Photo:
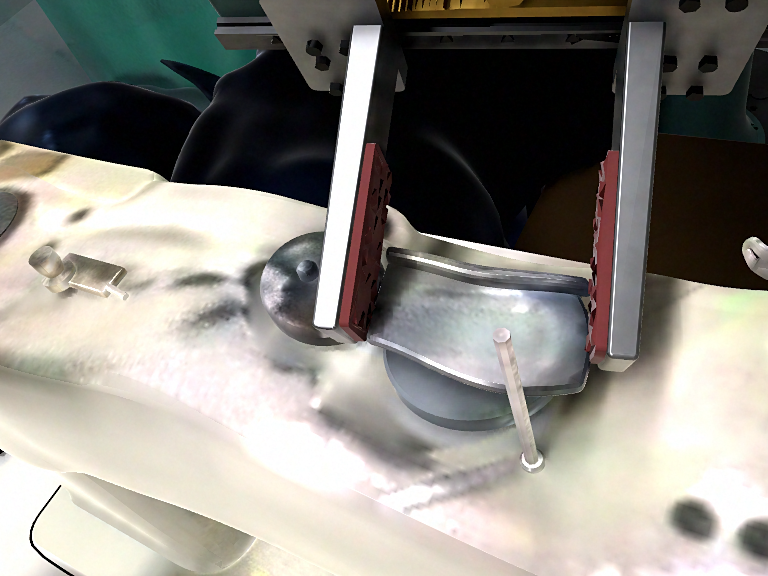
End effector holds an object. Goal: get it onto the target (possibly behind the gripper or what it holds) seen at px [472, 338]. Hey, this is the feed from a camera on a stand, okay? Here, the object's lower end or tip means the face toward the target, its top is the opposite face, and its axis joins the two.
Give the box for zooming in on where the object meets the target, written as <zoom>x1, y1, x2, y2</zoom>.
<zoom>290, 180, 640, 530</zoom>
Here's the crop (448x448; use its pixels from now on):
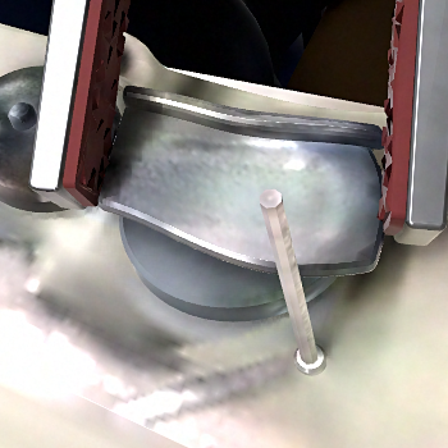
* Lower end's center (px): (233,186)
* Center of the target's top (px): (233,203)
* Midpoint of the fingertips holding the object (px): (230,211)
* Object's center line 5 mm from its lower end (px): (233,166)
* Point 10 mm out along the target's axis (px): (224,169)
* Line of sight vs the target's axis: 35°
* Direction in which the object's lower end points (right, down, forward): [0.11, 0.71, 0.70]
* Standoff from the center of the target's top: 4.8 mm
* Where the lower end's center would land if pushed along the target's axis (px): (238,202)
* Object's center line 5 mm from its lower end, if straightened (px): (229,169)

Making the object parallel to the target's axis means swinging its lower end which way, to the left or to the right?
Right

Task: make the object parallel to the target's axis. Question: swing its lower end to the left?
No

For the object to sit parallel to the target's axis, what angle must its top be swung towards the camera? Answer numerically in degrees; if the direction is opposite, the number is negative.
+5
